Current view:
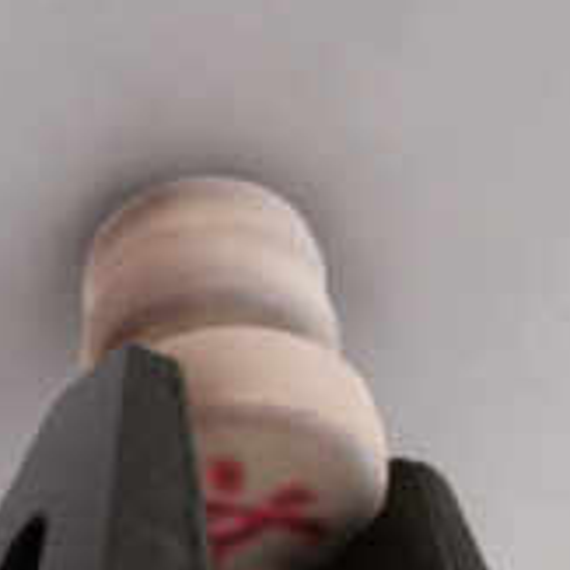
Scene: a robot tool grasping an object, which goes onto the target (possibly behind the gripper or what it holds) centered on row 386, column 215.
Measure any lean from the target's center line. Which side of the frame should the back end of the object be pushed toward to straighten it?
Right

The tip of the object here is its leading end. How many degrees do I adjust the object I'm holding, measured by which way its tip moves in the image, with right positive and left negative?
-3°

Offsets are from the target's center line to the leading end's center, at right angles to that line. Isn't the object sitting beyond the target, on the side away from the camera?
No

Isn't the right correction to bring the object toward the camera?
No

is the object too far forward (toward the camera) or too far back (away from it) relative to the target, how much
too far forward, 6.1 mm

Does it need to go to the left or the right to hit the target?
left

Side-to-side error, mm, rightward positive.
1.0 mm
